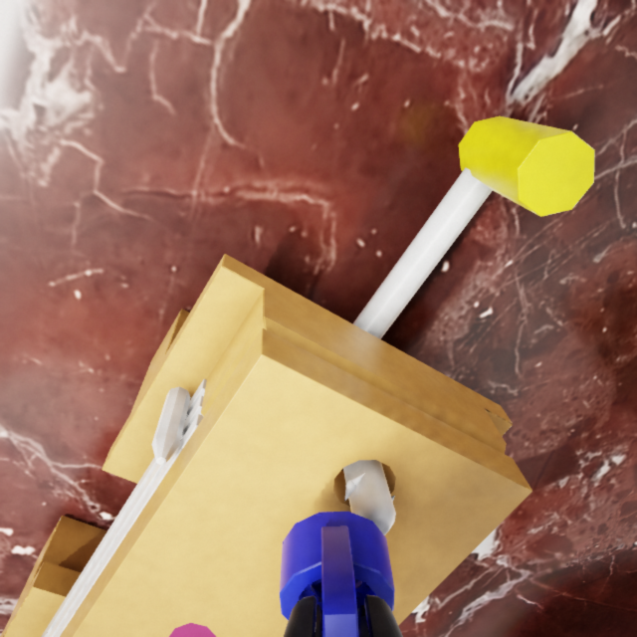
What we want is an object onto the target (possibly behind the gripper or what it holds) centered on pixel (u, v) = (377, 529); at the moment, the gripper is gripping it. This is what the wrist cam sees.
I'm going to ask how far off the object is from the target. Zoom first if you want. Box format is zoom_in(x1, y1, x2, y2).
zoom_in(260, 457, 440, 637)
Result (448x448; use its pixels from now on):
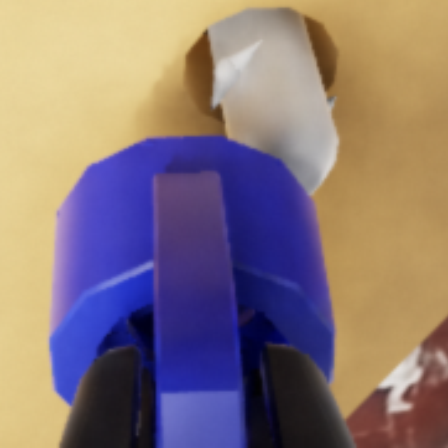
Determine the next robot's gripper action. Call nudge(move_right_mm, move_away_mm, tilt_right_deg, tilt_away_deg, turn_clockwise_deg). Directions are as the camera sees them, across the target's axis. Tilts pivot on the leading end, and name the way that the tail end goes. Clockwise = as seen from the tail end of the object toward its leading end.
nudge(9.4, -0.6, 4, 1, 0)
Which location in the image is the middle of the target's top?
x=292, y=180
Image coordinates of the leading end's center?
x=186, y=226
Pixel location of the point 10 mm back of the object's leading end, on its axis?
x=191, y=335
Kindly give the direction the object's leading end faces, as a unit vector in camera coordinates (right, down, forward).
[-0.01, -0.43, 0.90]
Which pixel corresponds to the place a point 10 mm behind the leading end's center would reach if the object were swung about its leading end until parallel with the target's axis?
x=201, y=335
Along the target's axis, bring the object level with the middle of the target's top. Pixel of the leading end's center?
x=183, y=206
